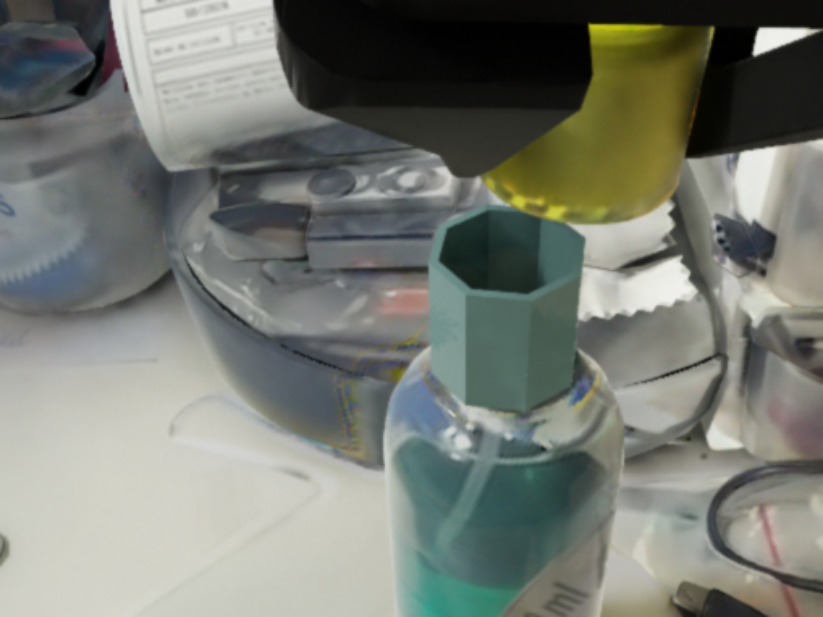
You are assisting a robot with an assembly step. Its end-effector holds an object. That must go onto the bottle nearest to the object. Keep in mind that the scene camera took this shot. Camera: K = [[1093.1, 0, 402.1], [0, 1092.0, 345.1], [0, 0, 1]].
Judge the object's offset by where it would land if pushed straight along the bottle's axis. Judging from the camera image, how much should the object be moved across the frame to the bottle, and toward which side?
9 mm toward the left
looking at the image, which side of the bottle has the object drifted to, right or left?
right
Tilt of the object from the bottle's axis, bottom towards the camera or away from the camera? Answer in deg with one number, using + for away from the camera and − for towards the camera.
-2
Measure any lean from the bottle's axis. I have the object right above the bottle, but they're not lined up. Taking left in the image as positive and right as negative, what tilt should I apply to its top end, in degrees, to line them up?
4°
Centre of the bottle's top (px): (507, 249)
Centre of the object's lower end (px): (573, 168)
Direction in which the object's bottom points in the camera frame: [-0.03, 0.75, 0.66]
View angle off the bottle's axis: 52°
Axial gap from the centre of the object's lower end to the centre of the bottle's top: 1.4 cm
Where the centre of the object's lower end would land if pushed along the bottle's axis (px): (566, 248)
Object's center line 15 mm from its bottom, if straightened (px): (581, 69)
